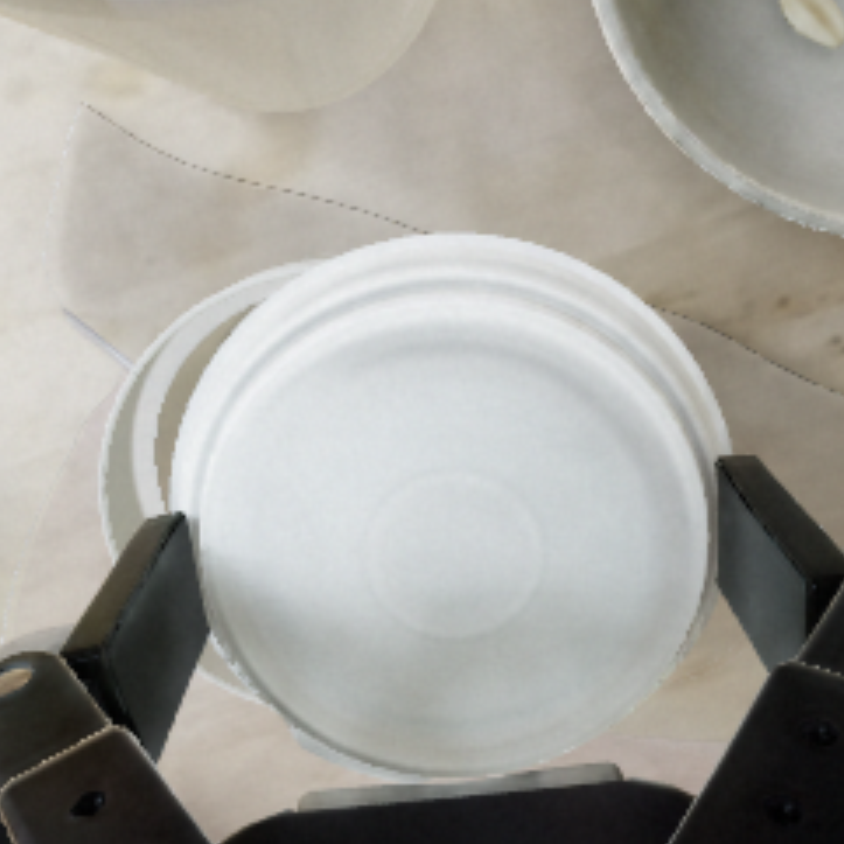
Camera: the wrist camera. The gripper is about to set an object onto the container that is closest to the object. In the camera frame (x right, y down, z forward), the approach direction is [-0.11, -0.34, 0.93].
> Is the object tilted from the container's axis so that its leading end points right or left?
Right
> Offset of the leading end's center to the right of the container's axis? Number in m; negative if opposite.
0.0184
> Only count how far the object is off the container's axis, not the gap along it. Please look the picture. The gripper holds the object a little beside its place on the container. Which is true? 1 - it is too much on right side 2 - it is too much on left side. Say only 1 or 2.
1
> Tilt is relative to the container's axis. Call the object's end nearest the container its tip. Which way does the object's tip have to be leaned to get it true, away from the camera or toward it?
Toward
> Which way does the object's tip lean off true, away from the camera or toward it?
Away
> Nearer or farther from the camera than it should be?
nearer
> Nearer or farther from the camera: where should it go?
farther
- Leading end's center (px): (450, 532)
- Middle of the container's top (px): (346, 512)
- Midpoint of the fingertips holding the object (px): (452, 503)
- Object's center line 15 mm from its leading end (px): (450, 565)
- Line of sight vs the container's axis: 24 deg
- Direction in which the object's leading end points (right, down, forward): [0.00, -0.26, 0.97]
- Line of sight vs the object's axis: 20 deg
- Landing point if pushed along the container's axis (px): (440, 491)
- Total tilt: 8 deg
